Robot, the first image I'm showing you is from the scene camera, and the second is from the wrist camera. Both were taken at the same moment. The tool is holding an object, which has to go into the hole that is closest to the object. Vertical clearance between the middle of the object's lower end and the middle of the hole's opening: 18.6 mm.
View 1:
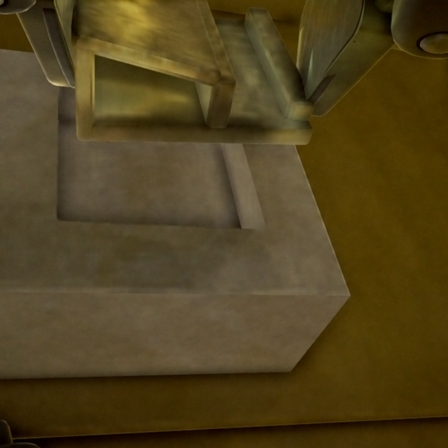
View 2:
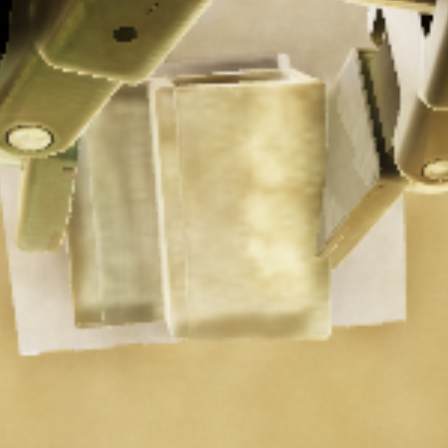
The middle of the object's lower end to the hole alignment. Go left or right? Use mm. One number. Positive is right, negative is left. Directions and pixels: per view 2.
2.1
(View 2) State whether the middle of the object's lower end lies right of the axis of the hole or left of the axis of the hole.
left
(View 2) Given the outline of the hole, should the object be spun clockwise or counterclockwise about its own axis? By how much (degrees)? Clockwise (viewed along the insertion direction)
counterclockwise, 1°
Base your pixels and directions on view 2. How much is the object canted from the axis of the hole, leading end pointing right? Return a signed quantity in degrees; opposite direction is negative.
-5
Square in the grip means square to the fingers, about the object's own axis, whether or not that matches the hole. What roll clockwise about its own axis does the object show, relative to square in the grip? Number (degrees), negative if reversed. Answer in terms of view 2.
-10
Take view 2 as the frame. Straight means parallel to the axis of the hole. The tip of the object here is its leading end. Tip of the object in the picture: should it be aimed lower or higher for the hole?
lower
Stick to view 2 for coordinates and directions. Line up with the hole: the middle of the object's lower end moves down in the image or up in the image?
up
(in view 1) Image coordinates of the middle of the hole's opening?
(156,150)
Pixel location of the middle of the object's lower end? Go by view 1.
(182,80)
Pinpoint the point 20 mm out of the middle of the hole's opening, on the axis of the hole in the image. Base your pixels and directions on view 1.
(173,75)
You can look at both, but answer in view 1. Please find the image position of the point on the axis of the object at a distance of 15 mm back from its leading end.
(191,7)
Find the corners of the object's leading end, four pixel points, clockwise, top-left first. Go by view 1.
(76,25), (258,35), (309,147), (76,143)
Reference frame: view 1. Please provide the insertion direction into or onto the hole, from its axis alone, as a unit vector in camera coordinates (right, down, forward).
[-0.22, 0.62, 0.75]
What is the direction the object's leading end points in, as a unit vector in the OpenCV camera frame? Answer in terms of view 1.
[-0.12, 0.68, 0.72]
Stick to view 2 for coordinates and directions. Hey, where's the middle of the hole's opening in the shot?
(186,176)
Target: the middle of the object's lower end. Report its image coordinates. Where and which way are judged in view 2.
(182,197)
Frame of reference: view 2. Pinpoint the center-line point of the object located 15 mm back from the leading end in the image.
(197,220)
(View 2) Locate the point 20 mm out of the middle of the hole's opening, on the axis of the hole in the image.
(194,194)
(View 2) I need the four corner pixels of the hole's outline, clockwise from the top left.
(61,72), (288,52), (302,277), (86,296)
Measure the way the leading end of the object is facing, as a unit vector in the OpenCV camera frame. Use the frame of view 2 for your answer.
[0.00, -0.35, 0.94]
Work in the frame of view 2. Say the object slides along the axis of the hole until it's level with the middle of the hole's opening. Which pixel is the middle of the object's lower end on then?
(175,180)
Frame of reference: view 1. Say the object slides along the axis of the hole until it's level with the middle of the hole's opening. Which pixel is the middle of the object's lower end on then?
(165,149)
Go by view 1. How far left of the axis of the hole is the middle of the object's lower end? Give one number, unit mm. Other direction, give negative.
-1.9
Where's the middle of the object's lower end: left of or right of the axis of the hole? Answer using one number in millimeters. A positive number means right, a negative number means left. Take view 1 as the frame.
1.9
